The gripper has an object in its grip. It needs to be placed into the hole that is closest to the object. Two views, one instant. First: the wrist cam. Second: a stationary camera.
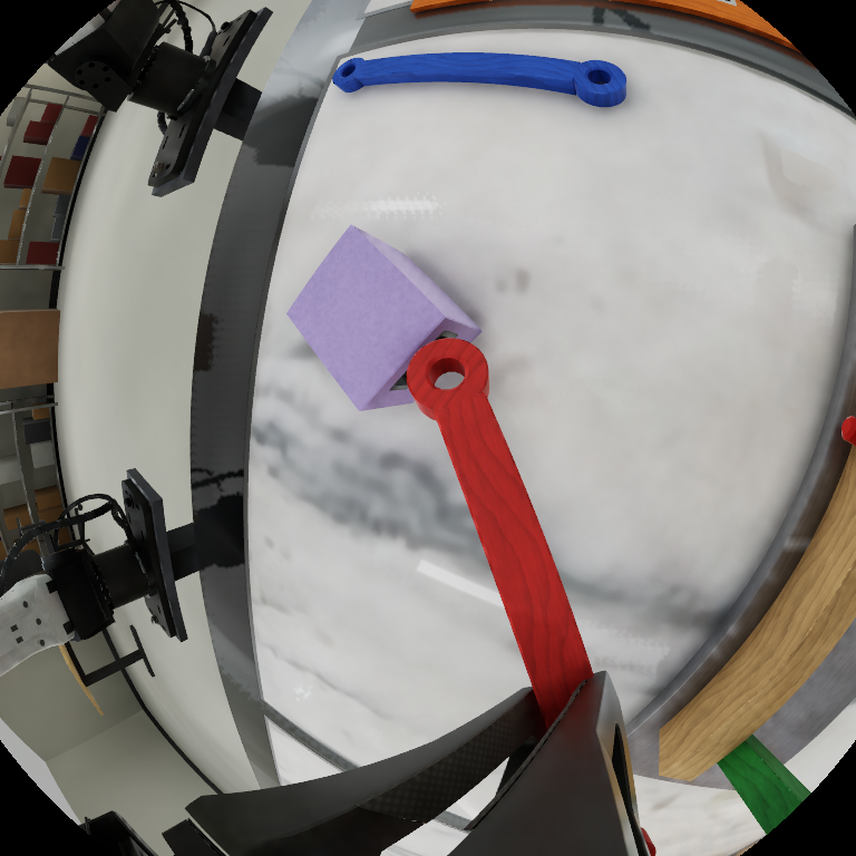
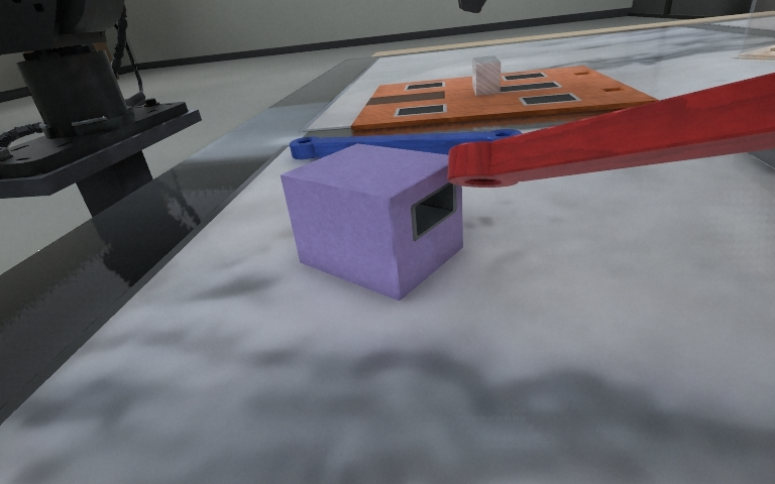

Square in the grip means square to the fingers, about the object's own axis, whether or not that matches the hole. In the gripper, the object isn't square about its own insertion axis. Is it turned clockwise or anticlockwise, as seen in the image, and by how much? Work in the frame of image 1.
clockwise, 25.6°
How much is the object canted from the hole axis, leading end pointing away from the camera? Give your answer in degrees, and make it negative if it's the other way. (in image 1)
15.4
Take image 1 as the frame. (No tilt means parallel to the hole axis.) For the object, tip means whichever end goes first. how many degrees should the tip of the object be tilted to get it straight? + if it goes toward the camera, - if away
+15.4°
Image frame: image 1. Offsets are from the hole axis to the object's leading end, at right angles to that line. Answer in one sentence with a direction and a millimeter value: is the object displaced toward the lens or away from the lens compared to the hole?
It is displaced 13.1 mm toward the lens.
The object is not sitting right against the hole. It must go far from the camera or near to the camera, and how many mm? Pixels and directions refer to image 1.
Far from the camera, by 13.1 mm.
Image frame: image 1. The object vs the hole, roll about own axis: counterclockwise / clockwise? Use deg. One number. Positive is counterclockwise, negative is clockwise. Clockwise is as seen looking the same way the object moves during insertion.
-26.8
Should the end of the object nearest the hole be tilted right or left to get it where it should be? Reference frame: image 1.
left
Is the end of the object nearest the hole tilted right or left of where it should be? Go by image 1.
right
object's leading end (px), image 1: (436, 349)
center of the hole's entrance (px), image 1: (424, 362)
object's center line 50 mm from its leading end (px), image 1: (502, 514)
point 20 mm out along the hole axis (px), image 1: (463, 407)
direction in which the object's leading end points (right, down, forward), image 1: [-0.31, -0.87, 0.38]
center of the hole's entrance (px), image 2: (435, 208)
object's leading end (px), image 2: (459, 170)
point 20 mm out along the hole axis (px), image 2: (490, 220)
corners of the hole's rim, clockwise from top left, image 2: (414, 206), (452, 182), (453, 210), (417, 236)
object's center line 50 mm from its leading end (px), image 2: (606, 143)
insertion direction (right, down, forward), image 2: [-0.78, -0.23, 0.59]
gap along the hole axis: 4.1 mm
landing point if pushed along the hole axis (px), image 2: (448, 169)
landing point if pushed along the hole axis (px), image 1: (427, 339)
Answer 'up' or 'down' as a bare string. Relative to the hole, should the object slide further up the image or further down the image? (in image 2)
down
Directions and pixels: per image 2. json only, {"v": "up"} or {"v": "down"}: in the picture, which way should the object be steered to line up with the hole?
{"v": "down"}
